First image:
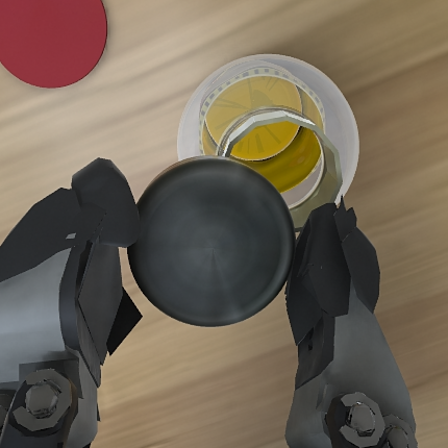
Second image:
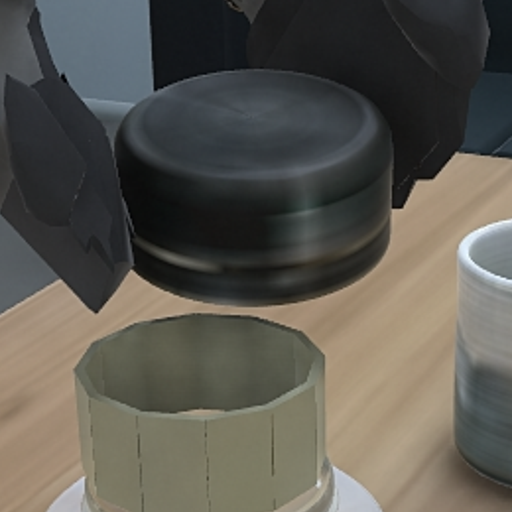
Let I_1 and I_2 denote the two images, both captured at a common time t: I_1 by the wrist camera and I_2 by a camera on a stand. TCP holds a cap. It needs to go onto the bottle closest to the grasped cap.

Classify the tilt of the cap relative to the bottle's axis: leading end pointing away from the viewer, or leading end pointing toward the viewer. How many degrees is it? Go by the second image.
away, 10°

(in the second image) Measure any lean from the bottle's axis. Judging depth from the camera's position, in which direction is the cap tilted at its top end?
Toward the camera's position

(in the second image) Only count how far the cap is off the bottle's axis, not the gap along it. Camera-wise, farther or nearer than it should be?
Farther

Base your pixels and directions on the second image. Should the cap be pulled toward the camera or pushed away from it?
pulled

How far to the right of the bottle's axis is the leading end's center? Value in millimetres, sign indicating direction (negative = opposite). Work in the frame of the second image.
9

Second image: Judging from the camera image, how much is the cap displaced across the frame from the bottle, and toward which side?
9 mm toward the right

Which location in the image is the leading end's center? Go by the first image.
(209, 230)

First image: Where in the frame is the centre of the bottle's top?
(280, 177)

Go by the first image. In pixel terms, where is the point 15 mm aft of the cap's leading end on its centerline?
(211, 243)

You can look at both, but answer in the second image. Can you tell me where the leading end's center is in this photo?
(253, 235)

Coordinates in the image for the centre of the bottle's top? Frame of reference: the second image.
(200, 362)

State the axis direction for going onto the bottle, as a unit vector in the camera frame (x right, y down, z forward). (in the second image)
[0.04, 0.91, 0.41]

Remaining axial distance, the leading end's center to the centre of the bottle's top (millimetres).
11 mm

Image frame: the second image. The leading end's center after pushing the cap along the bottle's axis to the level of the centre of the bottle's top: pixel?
(255, 300)

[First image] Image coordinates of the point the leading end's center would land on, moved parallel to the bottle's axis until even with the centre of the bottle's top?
(210, 218)
